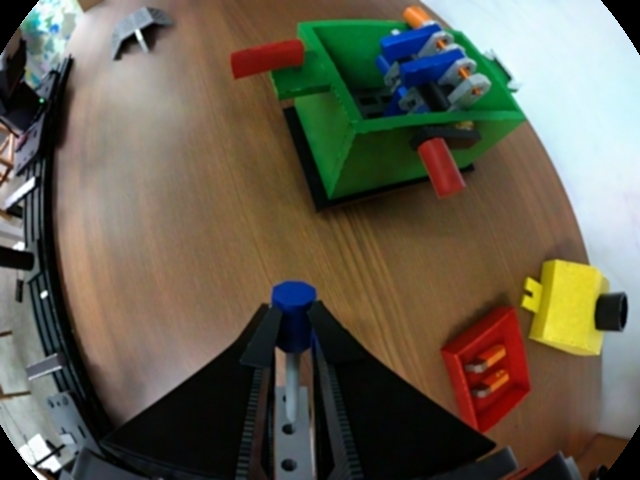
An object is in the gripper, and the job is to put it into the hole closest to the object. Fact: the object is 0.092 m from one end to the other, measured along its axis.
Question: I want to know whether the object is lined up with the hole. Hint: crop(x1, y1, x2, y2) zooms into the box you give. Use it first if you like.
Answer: crop(230, 360, 330, 460)
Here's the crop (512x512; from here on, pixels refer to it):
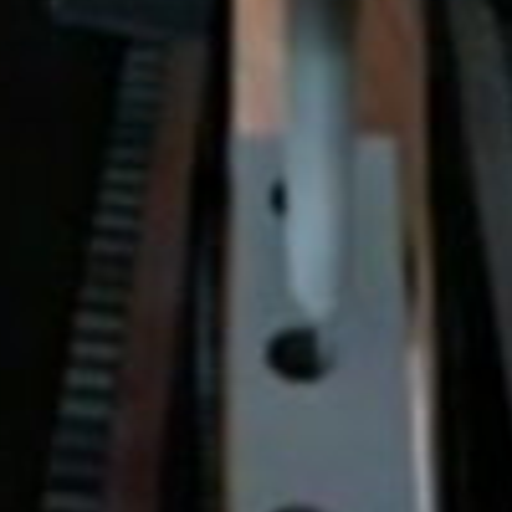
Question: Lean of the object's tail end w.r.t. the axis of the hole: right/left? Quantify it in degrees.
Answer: 0.0°
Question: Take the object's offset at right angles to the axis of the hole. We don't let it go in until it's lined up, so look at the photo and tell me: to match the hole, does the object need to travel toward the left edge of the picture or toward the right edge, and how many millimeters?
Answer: Toward the left edge, 2.3 mm
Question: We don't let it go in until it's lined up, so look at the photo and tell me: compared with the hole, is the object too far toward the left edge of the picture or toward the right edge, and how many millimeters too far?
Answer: Toward the right edge, 2.3 mm
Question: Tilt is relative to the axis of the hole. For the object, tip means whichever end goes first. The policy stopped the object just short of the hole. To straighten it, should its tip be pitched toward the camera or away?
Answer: Its tip should be pitched toward the camera.
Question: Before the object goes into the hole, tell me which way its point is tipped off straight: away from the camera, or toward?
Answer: Away
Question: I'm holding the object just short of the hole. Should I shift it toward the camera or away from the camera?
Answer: I should shift it away from the camera.
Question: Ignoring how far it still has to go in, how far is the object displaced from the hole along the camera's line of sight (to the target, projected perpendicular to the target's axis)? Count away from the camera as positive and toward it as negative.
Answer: -3.5 mm
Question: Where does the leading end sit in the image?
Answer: [321, 310]
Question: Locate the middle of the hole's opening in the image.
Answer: [302, 354]
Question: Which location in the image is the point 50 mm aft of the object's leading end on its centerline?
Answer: [321, 44]
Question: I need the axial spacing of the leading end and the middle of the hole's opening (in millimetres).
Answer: 15.5 mm
